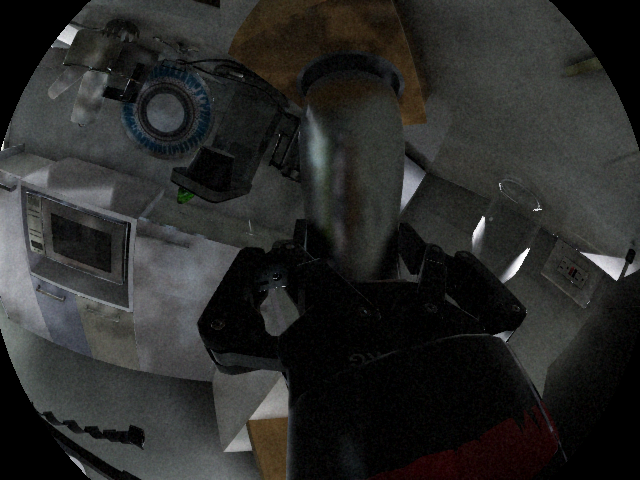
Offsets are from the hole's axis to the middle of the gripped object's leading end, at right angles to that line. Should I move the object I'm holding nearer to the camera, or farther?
I should move it nearer.
